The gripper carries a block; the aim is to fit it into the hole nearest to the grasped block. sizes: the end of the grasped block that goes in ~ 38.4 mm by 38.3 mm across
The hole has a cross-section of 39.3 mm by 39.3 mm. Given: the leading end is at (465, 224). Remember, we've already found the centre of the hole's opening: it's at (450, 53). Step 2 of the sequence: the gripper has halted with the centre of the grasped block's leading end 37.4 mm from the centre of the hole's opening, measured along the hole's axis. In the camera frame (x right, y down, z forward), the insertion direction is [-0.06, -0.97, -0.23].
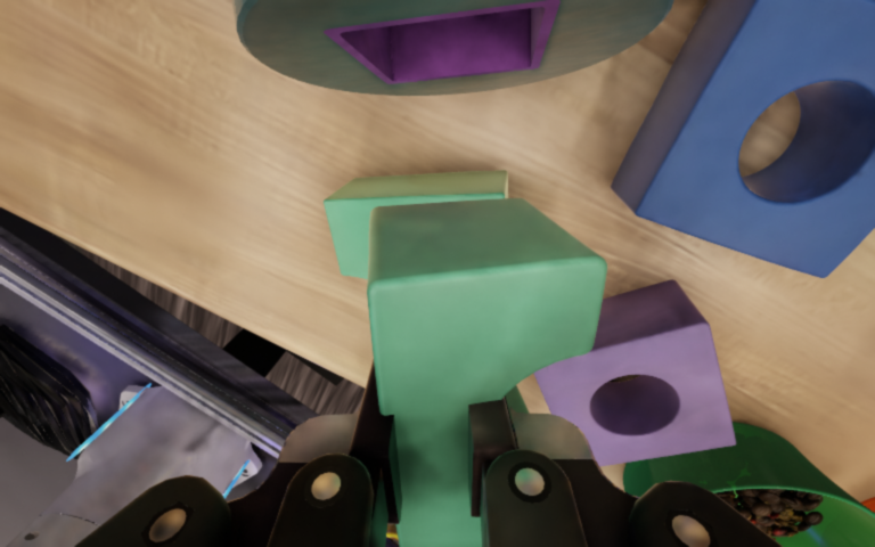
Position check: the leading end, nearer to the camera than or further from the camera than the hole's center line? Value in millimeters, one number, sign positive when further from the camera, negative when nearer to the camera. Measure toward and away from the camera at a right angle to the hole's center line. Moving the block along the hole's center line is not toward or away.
-25.7
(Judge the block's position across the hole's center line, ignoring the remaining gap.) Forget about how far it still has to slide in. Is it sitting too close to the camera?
Yes
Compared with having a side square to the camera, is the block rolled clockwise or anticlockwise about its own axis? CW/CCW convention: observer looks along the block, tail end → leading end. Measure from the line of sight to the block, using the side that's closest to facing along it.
clockwise
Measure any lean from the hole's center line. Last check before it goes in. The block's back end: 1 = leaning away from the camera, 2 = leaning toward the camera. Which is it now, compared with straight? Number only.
1
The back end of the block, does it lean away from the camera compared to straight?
Yes
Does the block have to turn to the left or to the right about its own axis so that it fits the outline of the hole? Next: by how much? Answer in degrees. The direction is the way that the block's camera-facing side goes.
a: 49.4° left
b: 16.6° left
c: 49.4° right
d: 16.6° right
b
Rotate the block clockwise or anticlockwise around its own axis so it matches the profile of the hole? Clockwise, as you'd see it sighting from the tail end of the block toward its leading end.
anticlockwise
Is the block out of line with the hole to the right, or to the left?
right
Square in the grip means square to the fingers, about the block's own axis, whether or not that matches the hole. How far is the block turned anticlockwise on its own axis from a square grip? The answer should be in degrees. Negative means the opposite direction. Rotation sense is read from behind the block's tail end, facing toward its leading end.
-8.7
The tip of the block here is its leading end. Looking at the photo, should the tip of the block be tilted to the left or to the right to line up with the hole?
To the left.
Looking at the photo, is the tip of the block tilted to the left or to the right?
To the right.
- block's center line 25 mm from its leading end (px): (465, 333)
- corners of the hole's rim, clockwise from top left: (337, 33), (546, 5), (530, 67), (392, 81)
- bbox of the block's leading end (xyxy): [363, 194, 611, 275]
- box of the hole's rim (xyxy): [337, 5, 546, 81]
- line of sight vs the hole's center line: 73.6°
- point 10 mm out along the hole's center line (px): (452, 99)
